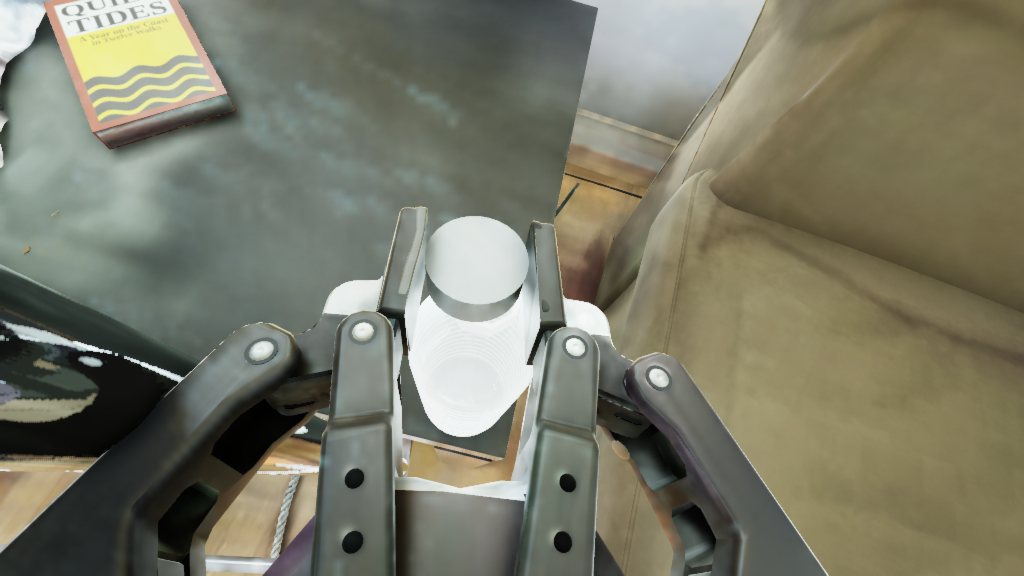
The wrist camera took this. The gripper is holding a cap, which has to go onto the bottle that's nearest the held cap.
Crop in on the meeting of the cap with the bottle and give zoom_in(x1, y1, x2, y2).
zoom_in(380, 200, 530, 350)
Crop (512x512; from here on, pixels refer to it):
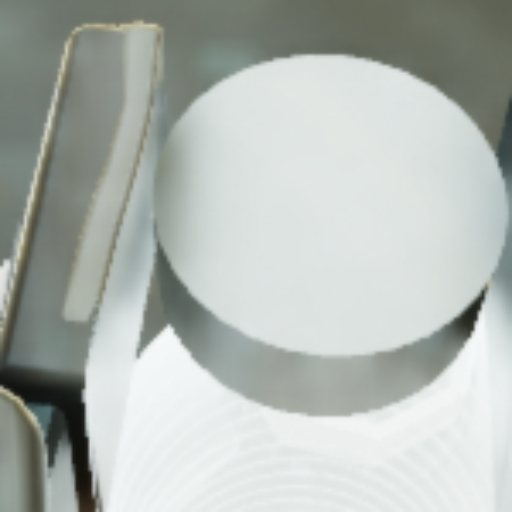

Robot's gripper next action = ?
Swing the cap's rear end 4 degrees toward the viewer, pivoting on its bottom. Shift the cap 4.4 mm to the right. Then push it straight on.
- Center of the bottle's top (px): [362, 318]
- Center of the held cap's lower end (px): [323, 267]
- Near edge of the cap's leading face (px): [295, 414]
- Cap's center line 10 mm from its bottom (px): [331, 209]
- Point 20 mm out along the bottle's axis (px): [383, 224]
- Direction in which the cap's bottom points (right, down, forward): [-0.14, 0.47, 0.87]
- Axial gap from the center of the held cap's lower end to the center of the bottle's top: 9.4 mm
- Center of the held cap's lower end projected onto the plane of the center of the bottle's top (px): [317, 309]
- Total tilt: 4 degrees
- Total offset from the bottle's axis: 4.4 mm
